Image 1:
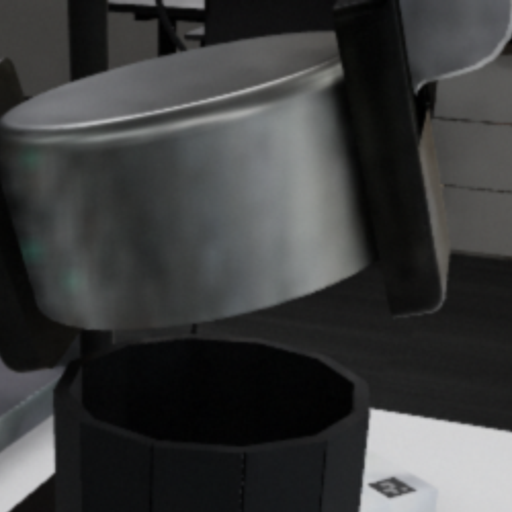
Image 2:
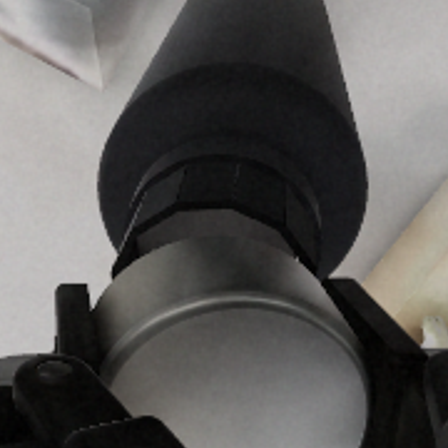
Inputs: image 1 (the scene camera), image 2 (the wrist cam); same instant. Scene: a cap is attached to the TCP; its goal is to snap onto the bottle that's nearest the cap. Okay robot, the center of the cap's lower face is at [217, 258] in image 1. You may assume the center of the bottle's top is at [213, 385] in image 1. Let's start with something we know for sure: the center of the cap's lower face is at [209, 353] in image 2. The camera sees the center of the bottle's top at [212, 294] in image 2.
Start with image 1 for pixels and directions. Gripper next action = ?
Swing the cap's back end 14 degrees right, pivoting on its leading end. Shift the cap 3.8 mm closer to the camera. Then guide it straight on.
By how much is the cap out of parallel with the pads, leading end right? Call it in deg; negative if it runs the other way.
-2
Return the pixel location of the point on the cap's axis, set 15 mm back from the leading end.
[193, 148]
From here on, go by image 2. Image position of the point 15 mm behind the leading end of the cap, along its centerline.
[222, 395]
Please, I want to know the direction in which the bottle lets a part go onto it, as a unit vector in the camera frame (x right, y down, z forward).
[0.22, -0.44, 0.87]
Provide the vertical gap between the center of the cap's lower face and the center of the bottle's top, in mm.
16.8
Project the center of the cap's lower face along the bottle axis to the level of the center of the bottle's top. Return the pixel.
[215, 309]
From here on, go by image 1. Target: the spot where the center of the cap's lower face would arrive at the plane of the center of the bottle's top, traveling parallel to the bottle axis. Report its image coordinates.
[213, 375]
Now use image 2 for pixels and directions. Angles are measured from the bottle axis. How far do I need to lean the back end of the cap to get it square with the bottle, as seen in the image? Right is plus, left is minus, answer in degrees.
-13°
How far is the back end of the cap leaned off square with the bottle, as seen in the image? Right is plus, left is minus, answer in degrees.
13°
